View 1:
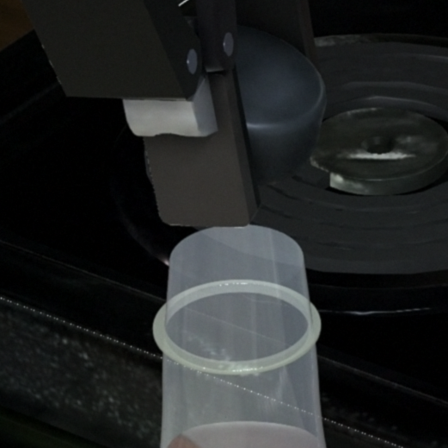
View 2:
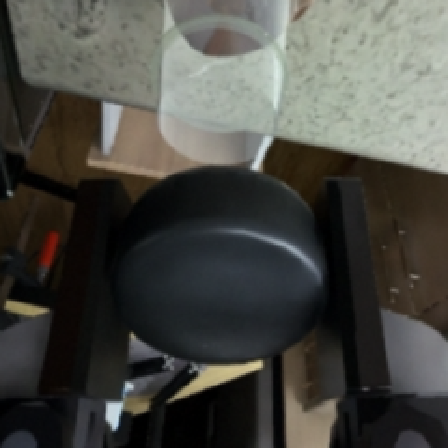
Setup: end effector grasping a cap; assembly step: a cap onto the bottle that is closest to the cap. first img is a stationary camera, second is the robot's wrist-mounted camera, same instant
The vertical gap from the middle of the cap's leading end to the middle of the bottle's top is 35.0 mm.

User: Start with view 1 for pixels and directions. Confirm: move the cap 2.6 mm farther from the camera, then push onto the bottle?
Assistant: No. Swing the cap's tail end 16° left and 8° farther from the camera, pivoting on its leading end. Then make that move, and push it straight on.
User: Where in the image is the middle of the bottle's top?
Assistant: (236, 257)
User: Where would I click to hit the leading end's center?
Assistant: (226, 129)
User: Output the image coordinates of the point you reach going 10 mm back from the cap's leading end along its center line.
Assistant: (237, 94)
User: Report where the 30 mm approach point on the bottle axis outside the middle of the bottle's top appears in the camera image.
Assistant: (232, 143)
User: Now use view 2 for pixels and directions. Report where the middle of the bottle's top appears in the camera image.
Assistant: (217, 126)
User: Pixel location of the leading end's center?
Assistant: (222, 246)
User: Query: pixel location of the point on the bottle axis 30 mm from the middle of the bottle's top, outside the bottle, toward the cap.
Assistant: (209, 224)
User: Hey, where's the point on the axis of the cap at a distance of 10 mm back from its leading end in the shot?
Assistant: (220, 282)
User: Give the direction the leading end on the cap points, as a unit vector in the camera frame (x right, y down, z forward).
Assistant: [-0.01, -0.60, 0.80]
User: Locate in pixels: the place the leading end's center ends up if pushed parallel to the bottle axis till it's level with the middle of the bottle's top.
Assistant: (228, 127)
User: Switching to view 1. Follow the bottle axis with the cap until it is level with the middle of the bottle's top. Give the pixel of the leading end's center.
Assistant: (231, 263)
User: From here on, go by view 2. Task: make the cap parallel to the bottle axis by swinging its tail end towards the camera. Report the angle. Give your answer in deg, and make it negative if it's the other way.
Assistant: -17
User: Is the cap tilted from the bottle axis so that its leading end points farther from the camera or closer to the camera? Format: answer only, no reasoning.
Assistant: Farther
